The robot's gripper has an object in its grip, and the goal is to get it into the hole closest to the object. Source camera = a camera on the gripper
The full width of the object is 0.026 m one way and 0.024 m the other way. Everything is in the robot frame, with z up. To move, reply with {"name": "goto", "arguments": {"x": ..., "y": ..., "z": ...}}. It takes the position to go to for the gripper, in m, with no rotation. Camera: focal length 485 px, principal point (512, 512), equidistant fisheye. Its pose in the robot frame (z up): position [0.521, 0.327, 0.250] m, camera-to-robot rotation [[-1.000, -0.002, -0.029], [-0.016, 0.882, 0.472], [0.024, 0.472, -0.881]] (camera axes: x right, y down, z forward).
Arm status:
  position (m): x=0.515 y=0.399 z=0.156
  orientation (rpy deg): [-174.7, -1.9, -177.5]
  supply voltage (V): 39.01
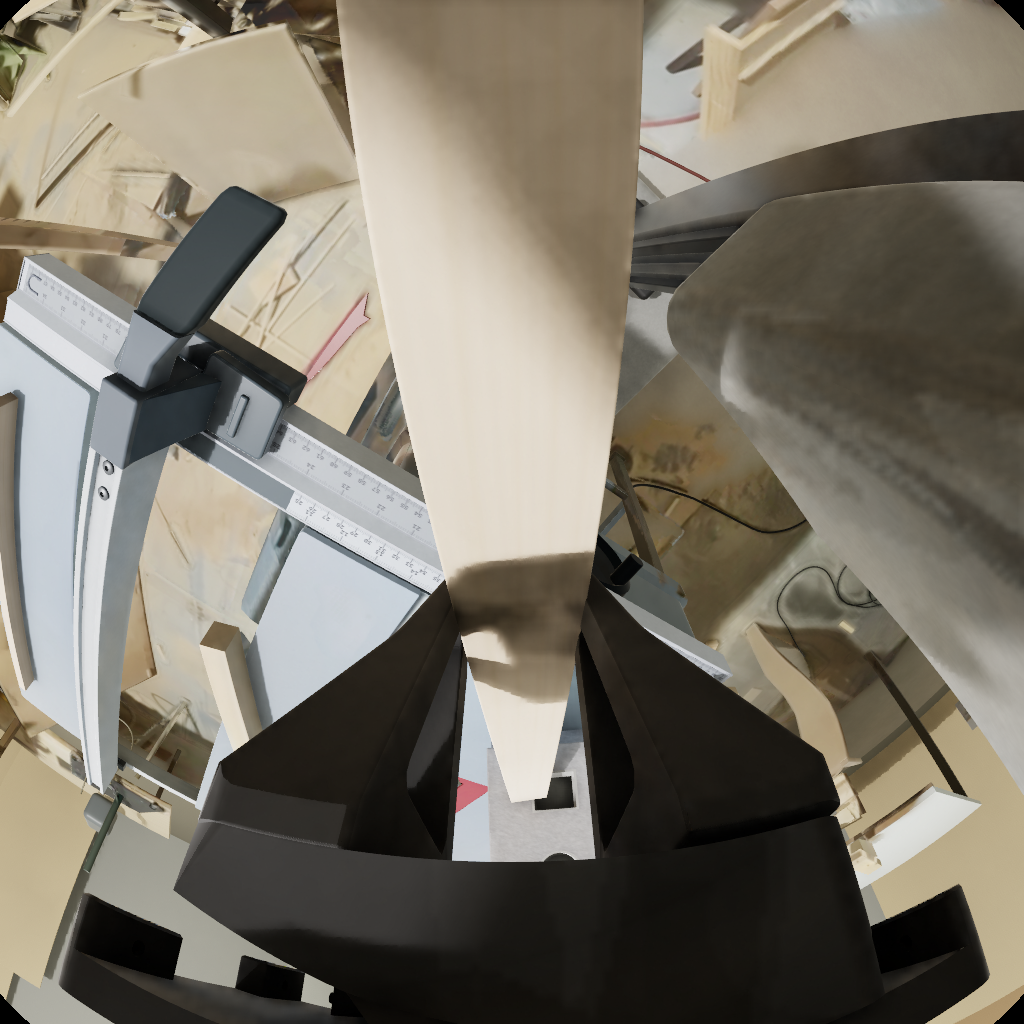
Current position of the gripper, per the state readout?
x=0.515 y=0.399 z=0.156
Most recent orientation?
[-174.7, -1.9, -177.5]
